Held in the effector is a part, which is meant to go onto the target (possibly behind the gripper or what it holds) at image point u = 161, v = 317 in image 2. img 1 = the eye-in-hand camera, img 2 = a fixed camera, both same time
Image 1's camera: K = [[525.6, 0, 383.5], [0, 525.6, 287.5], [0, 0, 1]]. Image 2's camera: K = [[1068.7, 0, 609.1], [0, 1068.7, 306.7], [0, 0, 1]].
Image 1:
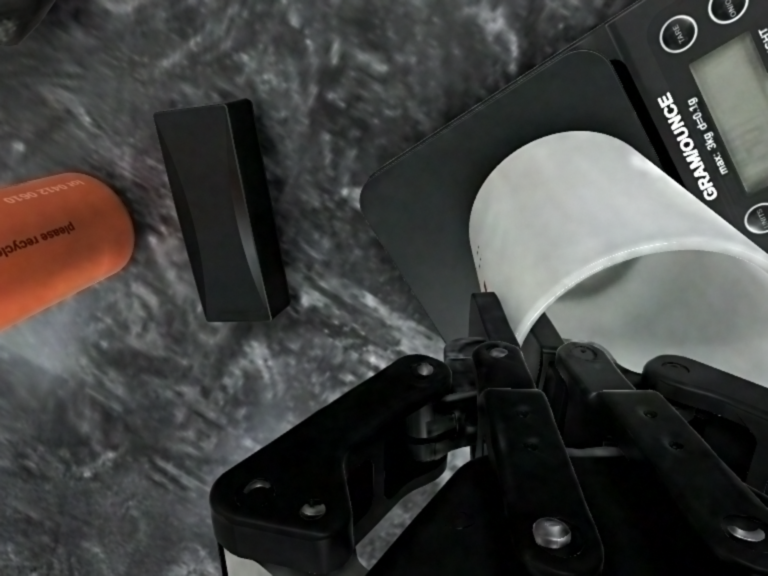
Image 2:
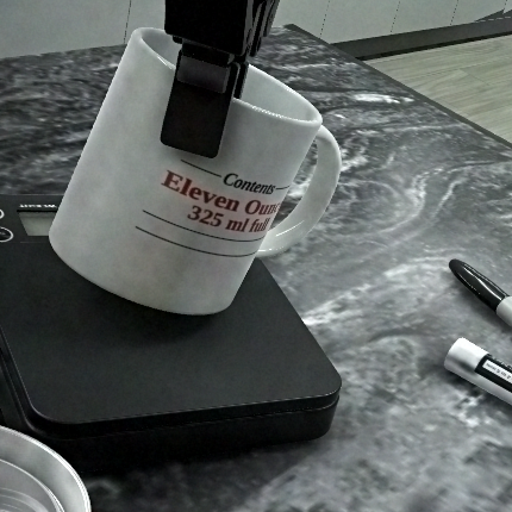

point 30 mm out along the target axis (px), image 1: [529, 260]
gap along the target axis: 14.6 mm
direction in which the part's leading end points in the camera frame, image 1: [0.02, -0.54, 0.84]
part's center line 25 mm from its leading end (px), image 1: [577, 248]

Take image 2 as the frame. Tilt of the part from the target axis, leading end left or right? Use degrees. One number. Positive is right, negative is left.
-12

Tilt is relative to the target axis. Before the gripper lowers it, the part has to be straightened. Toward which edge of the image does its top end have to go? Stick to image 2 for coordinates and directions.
Left

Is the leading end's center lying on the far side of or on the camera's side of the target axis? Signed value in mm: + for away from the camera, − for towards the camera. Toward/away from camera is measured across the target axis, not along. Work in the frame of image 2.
+14.6
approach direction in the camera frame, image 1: [0.22, -0.37, 0.90]
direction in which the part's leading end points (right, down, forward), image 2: [-0.49, 0.84, 0.22]
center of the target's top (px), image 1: [527, 240]
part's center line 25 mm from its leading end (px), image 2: [165, 219]
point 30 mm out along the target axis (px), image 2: [172, 260]
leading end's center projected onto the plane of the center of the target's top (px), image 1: [558, 213]
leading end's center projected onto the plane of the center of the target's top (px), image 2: [138, 295]
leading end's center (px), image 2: [143, 268]
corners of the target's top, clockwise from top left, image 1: [346, 192], [596, 31], [725, 291], [476, 393]
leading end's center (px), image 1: [560, 221]

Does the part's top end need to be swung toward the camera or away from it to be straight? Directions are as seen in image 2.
The top end needs to be swung toward the camera.

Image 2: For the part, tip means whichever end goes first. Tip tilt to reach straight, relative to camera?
10° away from the camera.

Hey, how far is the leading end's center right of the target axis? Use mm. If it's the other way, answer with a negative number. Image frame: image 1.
+15.5

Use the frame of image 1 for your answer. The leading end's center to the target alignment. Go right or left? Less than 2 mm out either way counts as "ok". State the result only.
left

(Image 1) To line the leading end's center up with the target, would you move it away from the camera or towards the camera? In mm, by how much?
9.7 mm away

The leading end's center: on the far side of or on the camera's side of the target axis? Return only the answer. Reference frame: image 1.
camera's side
